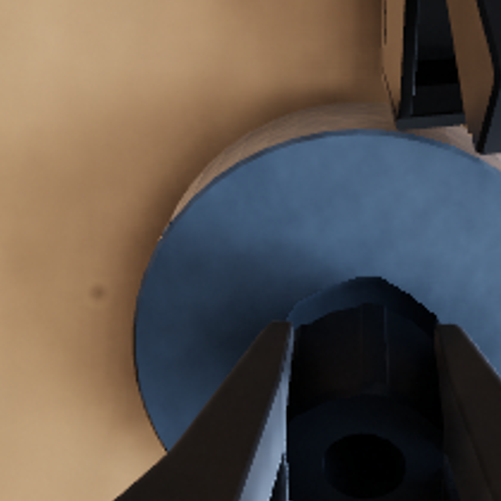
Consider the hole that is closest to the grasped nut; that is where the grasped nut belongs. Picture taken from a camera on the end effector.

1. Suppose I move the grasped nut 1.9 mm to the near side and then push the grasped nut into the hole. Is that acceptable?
No. That move goes the wrong way. Tilt the grasped nut's rear end 10° to the near side, pivoting on its leading end. Shift the grasped nut 1.9 mm to the far side. Then push it straight in.
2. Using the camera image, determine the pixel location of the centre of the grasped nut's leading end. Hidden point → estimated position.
[363, 369]
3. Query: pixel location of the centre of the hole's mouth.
[362, 355]
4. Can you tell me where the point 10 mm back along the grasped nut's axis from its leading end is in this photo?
[363, 427]
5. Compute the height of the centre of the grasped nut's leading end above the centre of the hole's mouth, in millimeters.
6.7
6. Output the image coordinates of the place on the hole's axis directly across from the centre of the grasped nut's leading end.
[362, 382]
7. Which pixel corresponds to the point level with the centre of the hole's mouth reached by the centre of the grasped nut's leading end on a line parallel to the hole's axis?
[362, 342]
